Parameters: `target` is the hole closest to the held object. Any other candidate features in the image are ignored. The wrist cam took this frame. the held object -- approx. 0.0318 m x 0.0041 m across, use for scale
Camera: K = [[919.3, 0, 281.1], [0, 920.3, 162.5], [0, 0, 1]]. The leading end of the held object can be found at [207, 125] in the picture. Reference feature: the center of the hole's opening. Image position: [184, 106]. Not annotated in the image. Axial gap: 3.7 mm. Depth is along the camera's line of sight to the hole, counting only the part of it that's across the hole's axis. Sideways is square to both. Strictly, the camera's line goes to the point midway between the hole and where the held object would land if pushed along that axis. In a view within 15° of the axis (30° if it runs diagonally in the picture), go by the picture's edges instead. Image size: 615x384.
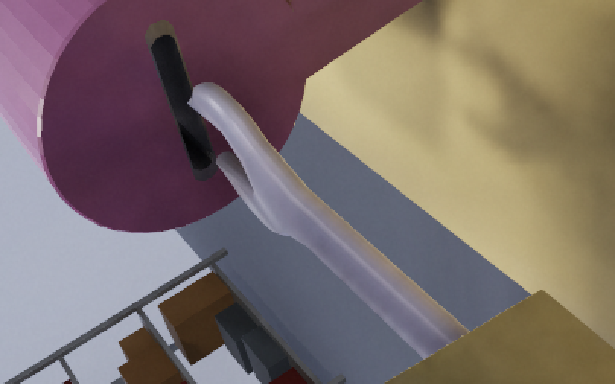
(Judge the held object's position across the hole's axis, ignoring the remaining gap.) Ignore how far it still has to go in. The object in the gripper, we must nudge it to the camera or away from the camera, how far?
To the camera, 4.4 mm.
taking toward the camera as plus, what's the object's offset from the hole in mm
-4.4 mm
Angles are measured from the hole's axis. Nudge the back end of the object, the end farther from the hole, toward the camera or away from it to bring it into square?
Away from it
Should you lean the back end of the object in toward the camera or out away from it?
away
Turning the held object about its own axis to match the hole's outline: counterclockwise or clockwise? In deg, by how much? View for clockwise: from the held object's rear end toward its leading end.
4° clockwise
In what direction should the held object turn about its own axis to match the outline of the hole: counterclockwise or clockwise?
clockwise
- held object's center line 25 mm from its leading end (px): [269, 182]
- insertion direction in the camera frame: [-0.54, -0.47, 0.70]
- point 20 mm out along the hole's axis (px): [236, 154]
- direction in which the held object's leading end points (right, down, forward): [-0.49, -0.43, 0.76]
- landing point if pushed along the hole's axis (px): [198, 116]
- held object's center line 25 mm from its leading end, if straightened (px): [276, 188]
